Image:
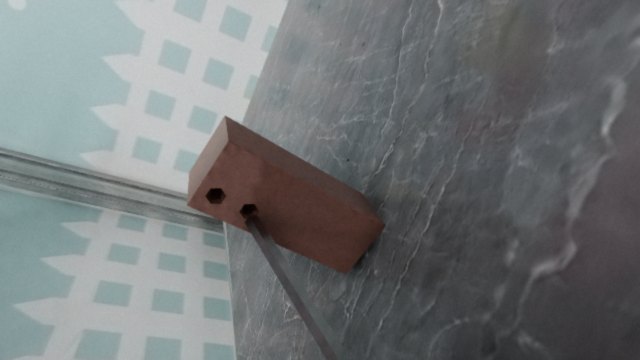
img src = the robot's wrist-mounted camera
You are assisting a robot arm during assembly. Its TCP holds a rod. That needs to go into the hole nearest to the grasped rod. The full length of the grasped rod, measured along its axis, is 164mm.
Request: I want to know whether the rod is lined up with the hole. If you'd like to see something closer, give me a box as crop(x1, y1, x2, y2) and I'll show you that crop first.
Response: crop(210, 180, 310, 280)
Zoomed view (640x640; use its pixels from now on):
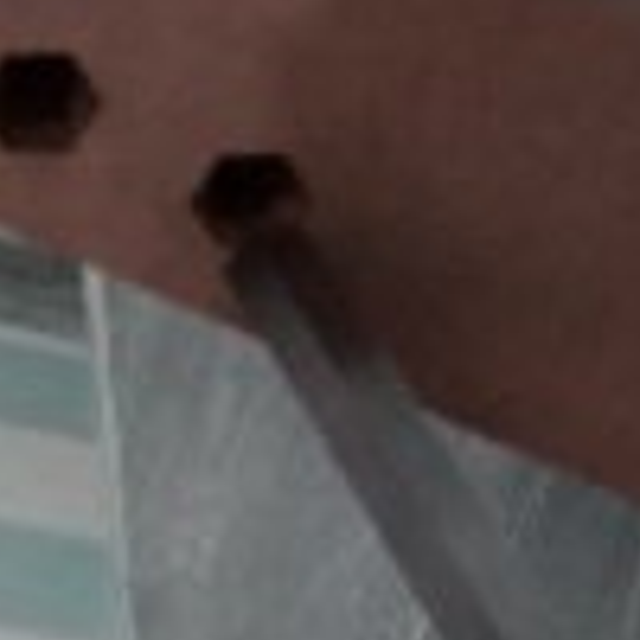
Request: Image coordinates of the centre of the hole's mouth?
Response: (251, 201)
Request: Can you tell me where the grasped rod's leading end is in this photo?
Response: (271, 263)
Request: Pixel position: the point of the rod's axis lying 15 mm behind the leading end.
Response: (379, 435)
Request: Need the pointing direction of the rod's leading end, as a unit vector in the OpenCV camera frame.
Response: [-0.47, -0.46, 0.76]
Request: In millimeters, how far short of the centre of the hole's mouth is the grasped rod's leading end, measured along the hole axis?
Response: 2.5 mm
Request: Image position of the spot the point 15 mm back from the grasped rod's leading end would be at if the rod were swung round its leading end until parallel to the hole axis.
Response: (305, 438)
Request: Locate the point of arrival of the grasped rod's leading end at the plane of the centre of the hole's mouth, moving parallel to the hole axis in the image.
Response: (266, 237)
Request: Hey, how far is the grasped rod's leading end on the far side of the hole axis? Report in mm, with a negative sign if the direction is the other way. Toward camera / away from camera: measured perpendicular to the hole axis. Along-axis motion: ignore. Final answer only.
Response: 2.3
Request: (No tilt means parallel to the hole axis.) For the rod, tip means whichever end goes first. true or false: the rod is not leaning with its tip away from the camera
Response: true
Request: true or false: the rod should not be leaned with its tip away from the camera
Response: false
